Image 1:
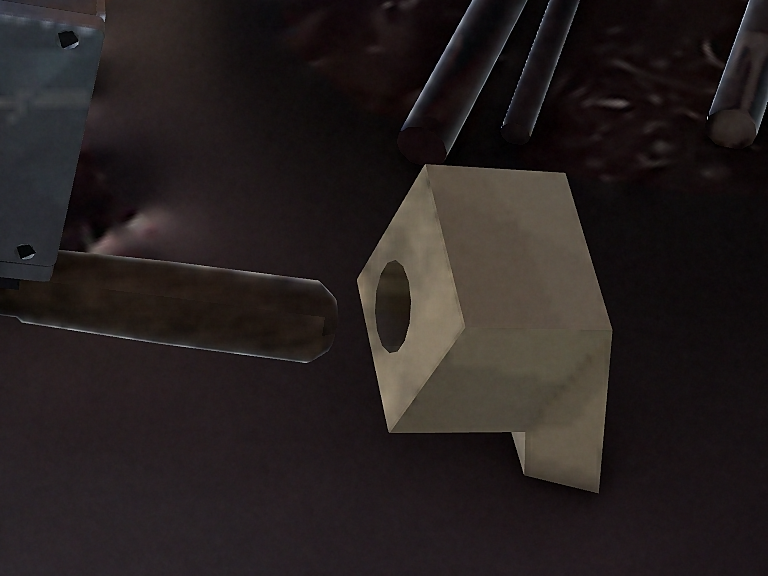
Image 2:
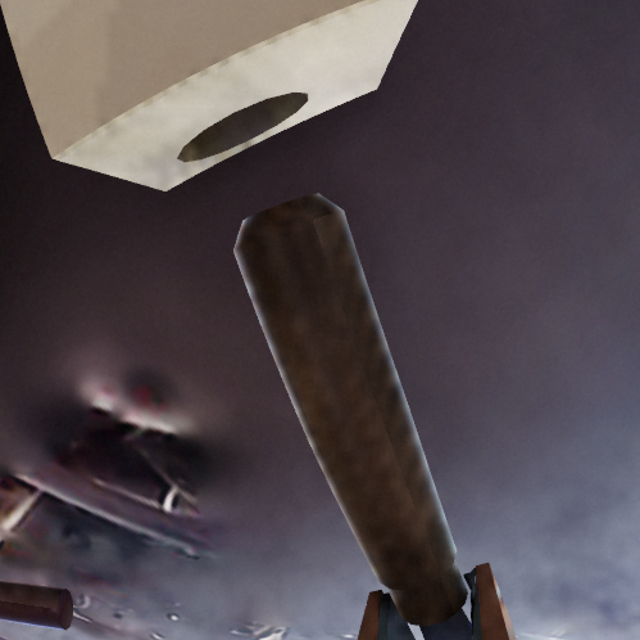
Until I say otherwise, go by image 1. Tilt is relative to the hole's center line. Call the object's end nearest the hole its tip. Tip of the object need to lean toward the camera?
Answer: No
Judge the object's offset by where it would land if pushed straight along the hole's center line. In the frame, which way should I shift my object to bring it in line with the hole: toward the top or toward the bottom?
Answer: top
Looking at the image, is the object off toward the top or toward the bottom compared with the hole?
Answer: It's off toward the bottom of the image.
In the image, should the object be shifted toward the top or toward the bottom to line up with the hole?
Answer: Toward the top
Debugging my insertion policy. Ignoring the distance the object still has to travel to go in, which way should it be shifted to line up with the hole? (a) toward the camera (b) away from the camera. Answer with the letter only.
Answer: a
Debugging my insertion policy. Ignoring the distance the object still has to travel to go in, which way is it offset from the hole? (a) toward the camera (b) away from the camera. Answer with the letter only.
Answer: b
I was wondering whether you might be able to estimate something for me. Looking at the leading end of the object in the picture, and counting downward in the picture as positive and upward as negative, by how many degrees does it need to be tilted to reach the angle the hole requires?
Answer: -6°
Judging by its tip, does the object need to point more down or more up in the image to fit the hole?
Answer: up
